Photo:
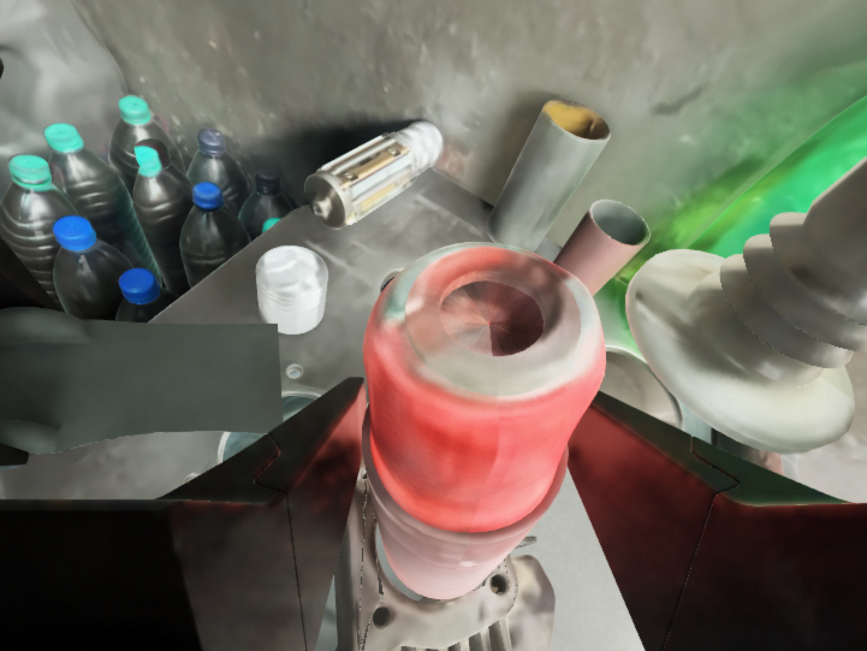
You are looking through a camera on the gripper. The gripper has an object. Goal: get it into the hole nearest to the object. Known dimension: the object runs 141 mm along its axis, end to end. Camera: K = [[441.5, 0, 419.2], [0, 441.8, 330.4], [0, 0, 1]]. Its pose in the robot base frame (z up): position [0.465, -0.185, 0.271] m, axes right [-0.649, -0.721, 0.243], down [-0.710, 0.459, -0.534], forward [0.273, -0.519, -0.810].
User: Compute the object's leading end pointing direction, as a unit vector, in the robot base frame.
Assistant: [-0.20, -0.12, -0.97]
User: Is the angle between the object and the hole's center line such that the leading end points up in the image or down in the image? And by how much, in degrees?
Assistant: 9 deg down
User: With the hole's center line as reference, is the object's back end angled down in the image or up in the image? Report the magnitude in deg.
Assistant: 9 deg up
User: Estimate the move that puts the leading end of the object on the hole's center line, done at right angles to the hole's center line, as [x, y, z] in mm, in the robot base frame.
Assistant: [-0.1, -0.1, 0.0]
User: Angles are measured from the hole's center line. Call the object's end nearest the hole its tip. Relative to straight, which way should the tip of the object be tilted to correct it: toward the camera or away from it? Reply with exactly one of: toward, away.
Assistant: toward
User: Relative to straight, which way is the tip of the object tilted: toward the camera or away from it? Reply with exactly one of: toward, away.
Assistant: away
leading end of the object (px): x=440, y=532
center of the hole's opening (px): x=431, y=537
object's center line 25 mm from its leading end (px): x=444, y=515
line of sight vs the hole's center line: 18 deg
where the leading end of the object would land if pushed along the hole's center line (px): x=431, y=537
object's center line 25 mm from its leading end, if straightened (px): x=460, y=520
